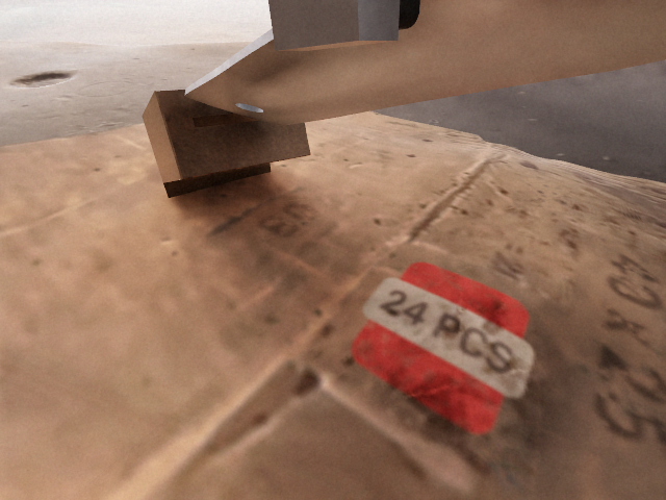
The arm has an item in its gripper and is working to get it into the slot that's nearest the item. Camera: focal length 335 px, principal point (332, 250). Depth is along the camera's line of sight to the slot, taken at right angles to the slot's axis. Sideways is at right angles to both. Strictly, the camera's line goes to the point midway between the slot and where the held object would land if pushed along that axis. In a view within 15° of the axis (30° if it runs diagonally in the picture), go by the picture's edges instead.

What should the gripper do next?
Swing the item's tail end 4° up in the image and 4° farther from the camera, pivoting on its leading end. Twist it 21° counterclockwise, as seen from its tail end. Move the item 3 mm down in the image and 3 mm farther from the camera. Then push it straight in.
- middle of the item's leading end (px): (235, 110)
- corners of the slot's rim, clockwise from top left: (192, 117), (285, 108), (287, 117), (195, 127)
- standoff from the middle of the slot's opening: 3 mm
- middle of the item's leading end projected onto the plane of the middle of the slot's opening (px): (232, 112)
